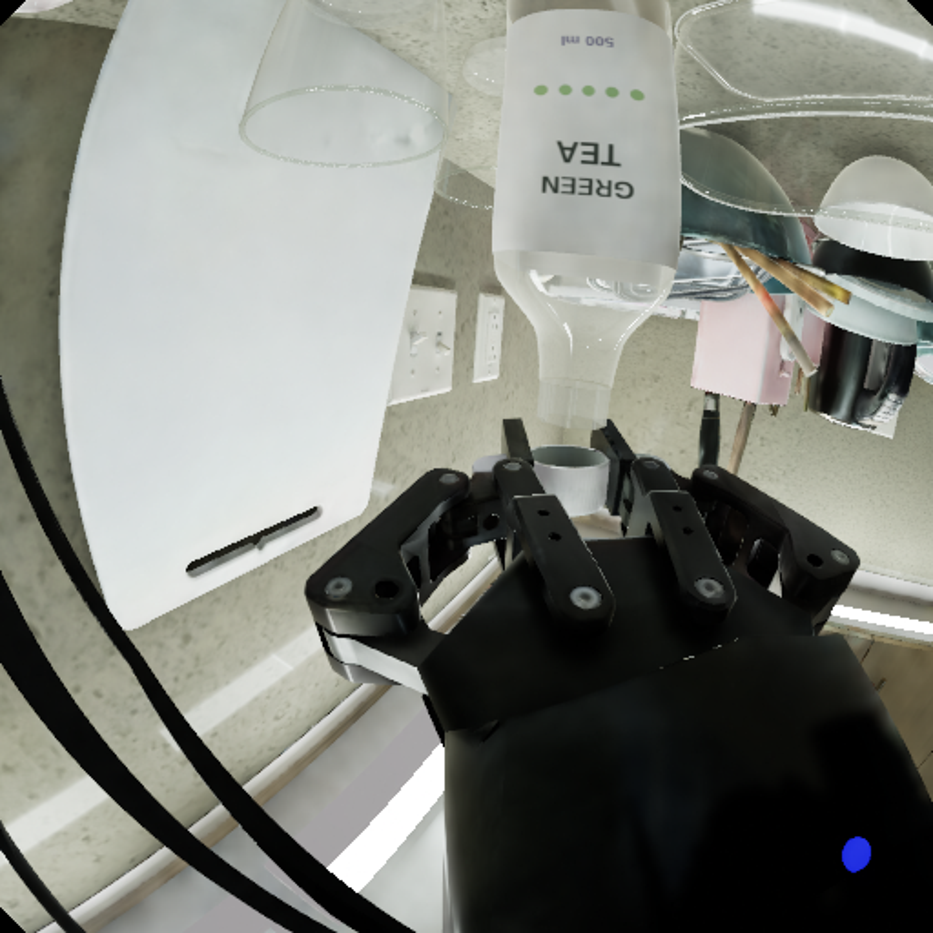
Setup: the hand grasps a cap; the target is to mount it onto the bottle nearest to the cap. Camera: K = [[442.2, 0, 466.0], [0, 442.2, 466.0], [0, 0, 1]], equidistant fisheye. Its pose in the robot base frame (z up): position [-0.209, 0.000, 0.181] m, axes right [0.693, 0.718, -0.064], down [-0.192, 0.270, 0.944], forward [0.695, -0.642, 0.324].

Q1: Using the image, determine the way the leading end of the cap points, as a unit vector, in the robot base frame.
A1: [-0.04, -0.07, -1.00]
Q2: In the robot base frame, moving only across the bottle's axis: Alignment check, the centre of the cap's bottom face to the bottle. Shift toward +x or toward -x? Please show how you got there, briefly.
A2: Move to the right ≈ -0.1 mm, along [0.49, 0.87, 0.00]
Move further from the camera ≈ 6.5 mm, along [0.87, -0.49, 0.00]
x: -0.1 × 0.49 + 6.5 × 0.87 = 5.6 mm
Answer: +x
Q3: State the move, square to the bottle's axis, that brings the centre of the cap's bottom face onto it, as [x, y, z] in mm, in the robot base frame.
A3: [5.6, -3.3, 0.0]
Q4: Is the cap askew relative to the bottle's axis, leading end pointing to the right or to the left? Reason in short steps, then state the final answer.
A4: Leading end at [566, 455]
10 mm back along its center line: [565, 482]
If it were straight, that would be at [562, 482]
The difference has a component of 2.1 px to the right
At about 2.79 px/mm, that's 2.1 / 2.79 = 0.8 mm
Its rear end leans asin(0.8 / 10) = 5° that way, so its leading end points to the left
Answer: Left
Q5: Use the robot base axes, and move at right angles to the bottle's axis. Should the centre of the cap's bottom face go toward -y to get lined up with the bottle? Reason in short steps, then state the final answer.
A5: Move to the right ≈ -0.1 mm, along [0.49, 0.87, 0.00]
Move further from the camera ≈ 6.5 mm, along [0.87, -0.49, 0.00]
y: -0.1 × 0.87 + 6.5 × -0.49 = -3.3 mm
Answer: Yes
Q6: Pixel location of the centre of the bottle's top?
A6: [571, 421]
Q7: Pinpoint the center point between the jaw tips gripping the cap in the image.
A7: [555, 440]
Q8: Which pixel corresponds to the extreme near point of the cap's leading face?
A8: [564, 469]
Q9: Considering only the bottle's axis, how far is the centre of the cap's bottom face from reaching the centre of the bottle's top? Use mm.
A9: 11.1 mm
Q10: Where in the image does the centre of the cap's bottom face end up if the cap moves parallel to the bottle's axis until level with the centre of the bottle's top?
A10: [570, 424]
